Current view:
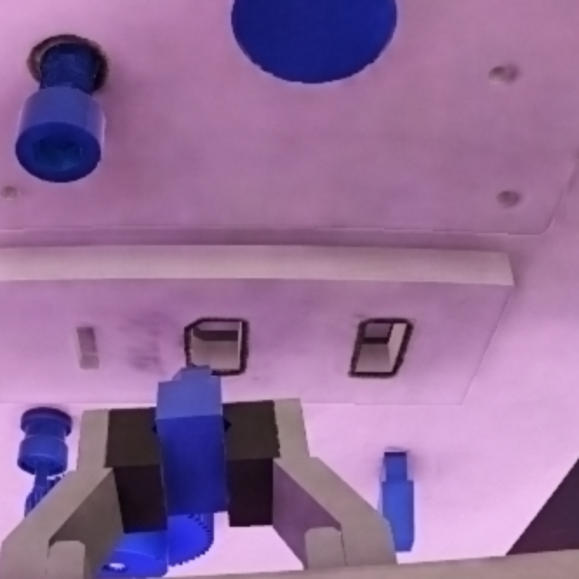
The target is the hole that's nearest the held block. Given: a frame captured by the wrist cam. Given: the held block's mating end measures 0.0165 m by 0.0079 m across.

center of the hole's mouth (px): [216, 347]
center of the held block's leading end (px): [194, 402]
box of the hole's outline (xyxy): [191, 321, 241, 372]
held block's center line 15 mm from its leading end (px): [194, 438]
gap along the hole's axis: 18.1 mm
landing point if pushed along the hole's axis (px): [195, 329]
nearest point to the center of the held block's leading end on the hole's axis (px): [216, 419]
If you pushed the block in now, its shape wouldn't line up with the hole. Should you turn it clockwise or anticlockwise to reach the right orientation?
Turn it clockwise.
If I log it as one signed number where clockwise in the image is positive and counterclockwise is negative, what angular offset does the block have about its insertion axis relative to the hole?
-5°
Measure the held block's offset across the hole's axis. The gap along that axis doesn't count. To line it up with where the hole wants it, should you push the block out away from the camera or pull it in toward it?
Push out
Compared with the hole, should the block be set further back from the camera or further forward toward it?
Further back
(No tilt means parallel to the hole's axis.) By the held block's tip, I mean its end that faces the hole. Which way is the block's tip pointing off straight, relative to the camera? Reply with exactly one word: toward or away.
away
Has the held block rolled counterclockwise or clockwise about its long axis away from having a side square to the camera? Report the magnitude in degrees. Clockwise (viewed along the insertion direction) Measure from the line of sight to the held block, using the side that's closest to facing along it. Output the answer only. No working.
5 degrees counterclockwise
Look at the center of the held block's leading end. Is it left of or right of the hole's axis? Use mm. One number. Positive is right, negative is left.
-4.7
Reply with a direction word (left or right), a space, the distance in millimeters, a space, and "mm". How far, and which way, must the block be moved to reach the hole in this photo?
right 4.7 mm
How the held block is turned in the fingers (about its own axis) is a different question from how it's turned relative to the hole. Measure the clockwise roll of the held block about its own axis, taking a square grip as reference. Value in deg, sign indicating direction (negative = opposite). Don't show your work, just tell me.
-2
